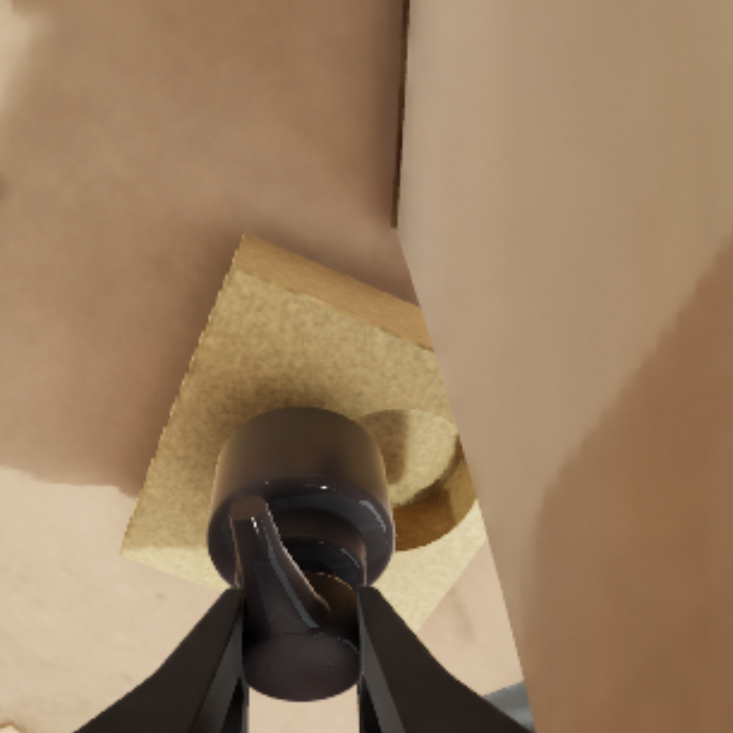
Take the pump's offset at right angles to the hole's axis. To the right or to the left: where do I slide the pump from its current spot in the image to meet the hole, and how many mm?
To the right, 20.2 mm
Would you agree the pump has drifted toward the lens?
Yes
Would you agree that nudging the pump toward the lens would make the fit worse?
Yes
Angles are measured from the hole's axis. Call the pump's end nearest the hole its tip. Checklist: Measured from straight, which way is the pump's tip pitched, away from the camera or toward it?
The tip is pitched 4° toward the camera.
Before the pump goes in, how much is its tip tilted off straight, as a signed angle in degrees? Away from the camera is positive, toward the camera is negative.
-4°
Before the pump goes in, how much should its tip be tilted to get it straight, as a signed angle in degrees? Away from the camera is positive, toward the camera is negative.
+4°
